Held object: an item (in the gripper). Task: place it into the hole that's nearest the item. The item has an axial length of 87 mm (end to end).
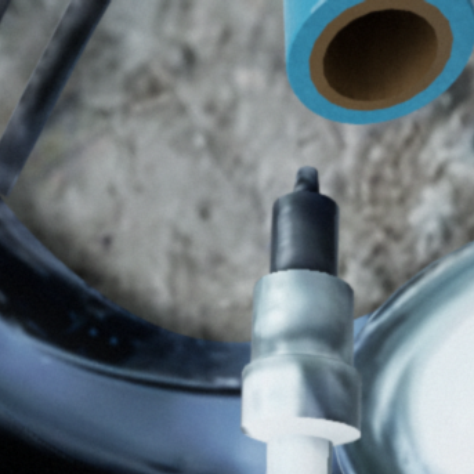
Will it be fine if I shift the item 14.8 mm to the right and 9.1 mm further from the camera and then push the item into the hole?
Not yet. Swing the item's tail end 4° to the right, pivoting on its leading end. Then make that move, and guide it straight in.
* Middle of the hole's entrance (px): x=379, y=58
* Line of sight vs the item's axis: 57°
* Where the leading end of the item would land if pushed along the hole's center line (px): x=300, y=35
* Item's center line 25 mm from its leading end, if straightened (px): x=313, y=299
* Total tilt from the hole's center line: 4°
